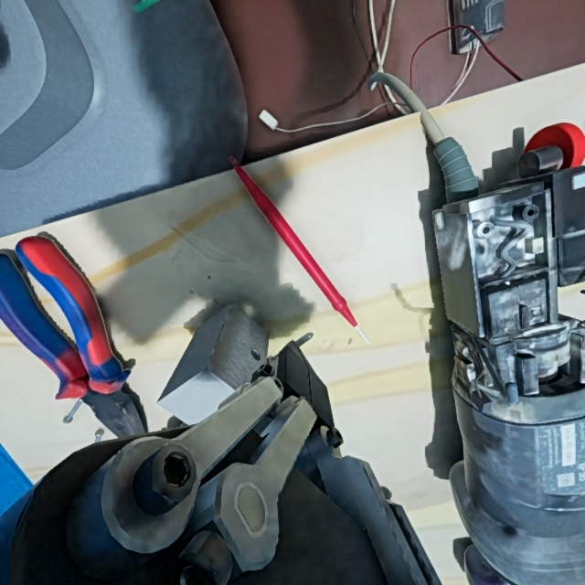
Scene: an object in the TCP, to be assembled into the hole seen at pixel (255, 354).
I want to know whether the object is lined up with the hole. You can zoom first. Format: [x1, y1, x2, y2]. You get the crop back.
[240, 320, 340, 420]
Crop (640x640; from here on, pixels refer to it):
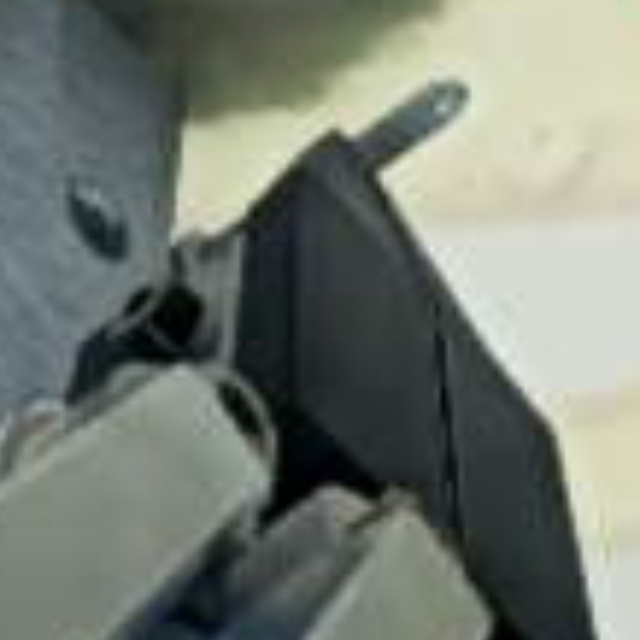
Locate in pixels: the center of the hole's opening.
(99, 222)
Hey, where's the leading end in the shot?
(188, 280)
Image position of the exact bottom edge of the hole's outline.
(121, 259)
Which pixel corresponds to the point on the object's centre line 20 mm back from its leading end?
(355, 162)
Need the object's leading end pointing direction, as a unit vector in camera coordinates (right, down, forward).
[-0.74, 0.59, 0.33]
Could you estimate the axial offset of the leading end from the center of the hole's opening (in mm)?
8
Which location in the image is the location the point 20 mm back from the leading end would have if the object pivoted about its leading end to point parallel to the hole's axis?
(365, 165)
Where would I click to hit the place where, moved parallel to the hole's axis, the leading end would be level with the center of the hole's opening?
(117, 326)
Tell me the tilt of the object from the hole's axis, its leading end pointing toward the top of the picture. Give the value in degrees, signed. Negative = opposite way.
-2
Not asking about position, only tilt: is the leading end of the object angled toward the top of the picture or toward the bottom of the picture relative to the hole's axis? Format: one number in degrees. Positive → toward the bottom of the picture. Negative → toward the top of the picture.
2
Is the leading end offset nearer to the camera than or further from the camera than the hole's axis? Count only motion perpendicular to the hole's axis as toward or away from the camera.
Nearer
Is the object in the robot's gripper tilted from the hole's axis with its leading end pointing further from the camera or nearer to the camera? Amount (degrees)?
4° further
